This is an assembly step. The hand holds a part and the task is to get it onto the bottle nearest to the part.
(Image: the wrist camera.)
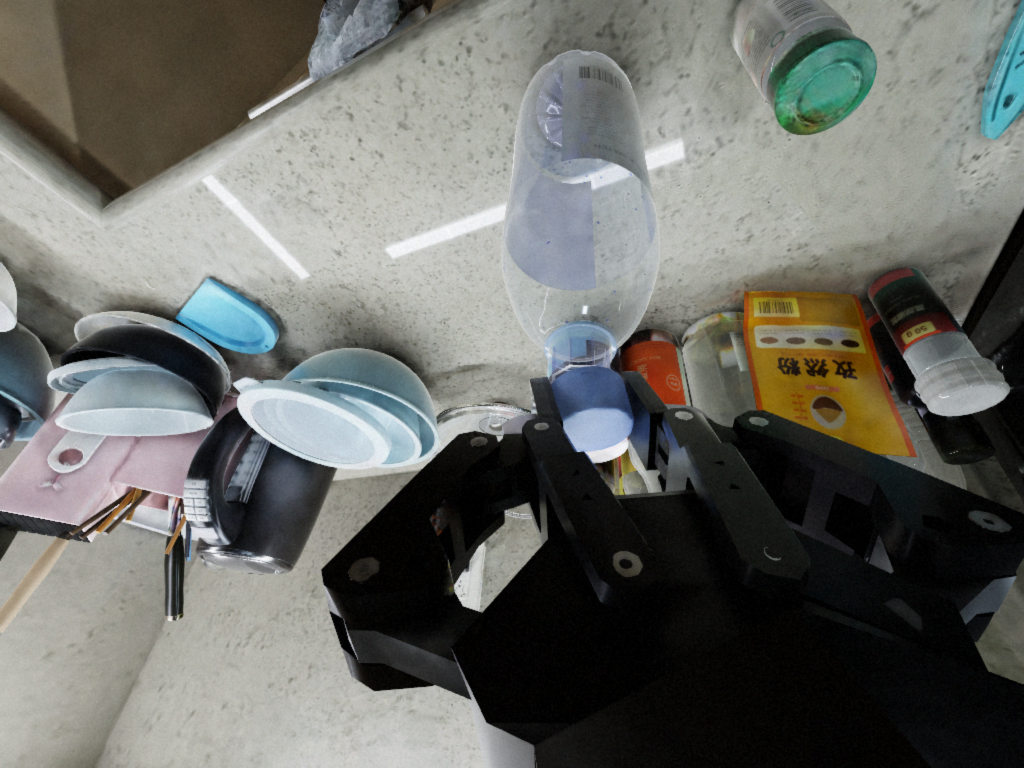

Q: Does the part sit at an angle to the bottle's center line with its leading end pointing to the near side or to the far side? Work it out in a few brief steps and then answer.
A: Leading end at (585,392)
10 mm back along its center line: (589,412)
If it were straight, that would be at (586,413)
The difference has a component of 1.0 px to the near side
At about 1.42 px/mm, that's 1.0 / 1.42 = 0.7 mm
Its rear end leans asin(0.7 / 10) = 4° that way, so its leading end points to the far side
=> Far side
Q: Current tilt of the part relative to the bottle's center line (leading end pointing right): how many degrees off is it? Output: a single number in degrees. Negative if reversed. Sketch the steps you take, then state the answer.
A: Leading end at (585,392)
10 mm back along its center line: (589,412)
If it were straight, that would be at (586,413)
The difference has a component of 4.0 px right
At about 2.7 px/mm, that's 4.0 / 2.7 = 1.5 mm
Its rear end leans asin(1.5 / 10) = 9° that way, so its leading end points left
=> -9
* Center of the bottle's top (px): (580,382)
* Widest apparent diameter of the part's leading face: 78 px
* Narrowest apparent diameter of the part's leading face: 48 px
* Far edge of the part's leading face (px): (586,414)
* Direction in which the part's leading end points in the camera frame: [-0.06, -0.76, 0.65]
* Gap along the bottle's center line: 5.9 mm
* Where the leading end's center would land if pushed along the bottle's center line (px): (585,380)
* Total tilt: 9°
